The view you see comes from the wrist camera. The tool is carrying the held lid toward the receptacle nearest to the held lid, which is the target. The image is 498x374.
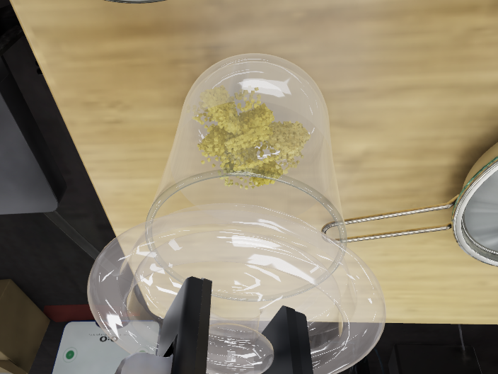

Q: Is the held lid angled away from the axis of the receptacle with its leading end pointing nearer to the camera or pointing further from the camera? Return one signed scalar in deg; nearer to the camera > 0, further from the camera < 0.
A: 0

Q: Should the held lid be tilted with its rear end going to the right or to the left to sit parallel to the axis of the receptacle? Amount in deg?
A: Right, 1°

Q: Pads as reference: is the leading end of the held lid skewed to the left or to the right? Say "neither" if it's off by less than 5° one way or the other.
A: neither

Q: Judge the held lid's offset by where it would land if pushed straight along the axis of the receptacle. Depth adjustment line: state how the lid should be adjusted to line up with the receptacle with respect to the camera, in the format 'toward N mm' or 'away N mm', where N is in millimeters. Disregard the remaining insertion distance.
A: away 28 mm

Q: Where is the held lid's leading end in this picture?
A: (238, 277)

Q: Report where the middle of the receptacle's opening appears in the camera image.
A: (244, 247)

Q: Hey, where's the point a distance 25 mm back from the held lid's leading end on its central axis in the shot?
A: (230, 349)

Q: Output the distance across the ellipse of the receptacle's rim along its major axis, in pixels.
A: 190 px

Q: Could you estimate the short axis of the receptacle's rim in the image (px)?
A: 121 px

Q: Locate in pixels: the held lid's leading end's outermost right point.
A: (346, 289)

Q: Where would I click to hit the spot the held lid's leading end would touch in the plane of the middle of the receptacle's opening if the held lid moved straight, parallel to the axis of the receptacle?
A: (245, 201)

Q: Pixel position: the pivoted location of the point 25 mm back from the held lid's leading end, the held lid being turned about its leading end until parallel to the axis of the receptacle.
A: (232, 349)

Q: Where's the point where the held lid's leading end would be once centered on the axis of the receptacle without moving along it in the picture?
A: (238, 321)
